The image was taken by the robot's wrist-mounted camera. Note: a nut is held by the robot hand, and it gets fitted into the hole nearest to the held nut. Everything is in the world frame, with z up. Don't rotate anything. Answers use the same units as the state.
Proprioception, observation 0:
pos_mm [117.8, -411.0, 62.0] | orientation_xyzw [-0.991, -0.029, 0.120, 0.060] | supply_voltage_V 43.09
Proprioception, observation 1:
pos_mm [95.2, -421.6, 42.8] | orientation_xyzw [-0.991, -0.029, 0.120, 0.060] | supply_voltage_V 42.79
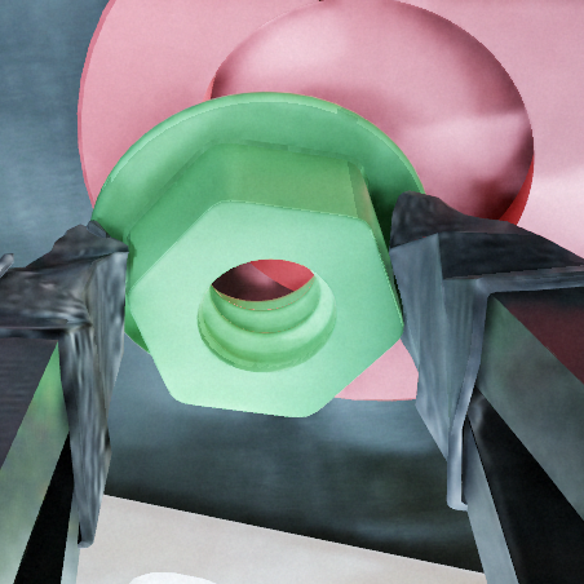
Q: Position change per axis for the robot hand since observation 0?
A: [-22.6, -10.6, -19.2]
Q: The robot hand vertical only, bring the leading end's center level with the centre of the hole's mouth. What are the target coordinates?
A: [95.2, -421.6, 29.8]
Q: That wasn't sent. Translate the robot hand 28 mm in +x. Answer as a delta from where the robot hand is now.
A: [28.0, 0.0, 0.0]
